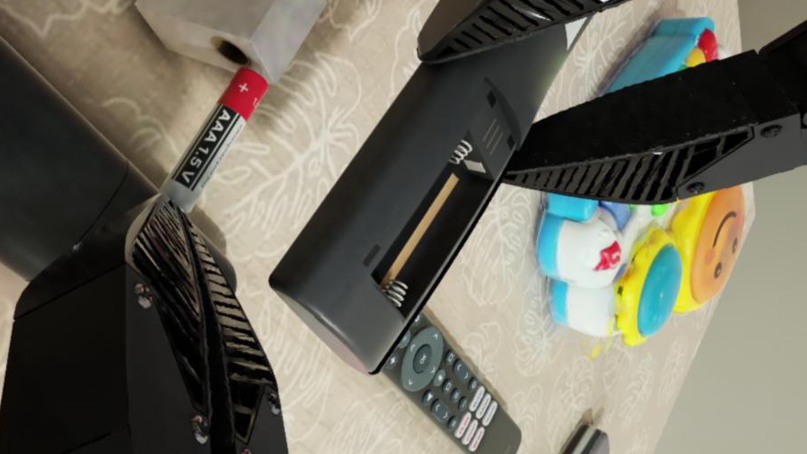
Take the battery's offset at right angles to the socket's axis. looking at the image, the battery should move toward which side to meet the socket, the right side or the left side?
the left side
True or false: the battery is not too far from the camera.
True
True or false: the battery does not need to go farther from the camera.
False
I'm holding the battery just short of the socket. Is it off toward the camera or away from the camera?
It's off toward the camera.
